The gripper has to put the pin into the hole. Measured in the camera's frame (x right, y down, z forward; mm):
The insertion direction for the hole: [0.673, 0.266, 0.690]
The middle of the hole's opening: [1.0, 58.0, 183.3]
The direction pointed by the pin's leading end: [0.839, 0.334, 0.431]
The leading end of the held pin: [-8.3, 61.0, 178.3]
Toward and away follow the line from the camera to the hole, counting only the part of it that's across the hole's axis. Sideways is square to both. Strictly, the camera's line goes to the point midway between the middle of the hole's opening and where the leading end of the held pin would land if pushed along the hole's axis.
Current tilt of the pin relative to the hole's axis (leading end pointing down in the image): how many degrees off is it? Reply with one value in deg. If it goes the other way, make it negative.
8

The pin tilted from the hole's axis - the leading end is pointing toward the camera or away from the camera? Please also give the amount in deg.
16° toward

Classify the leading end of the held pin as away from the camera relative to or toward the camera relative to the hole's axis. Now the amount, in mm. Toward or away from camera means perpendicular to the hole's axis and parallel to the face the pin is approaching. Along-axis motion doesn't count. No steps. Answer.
4.2 mm away

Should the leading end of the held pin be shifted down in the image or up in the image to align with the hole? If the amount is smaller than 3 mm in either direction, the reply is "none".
up
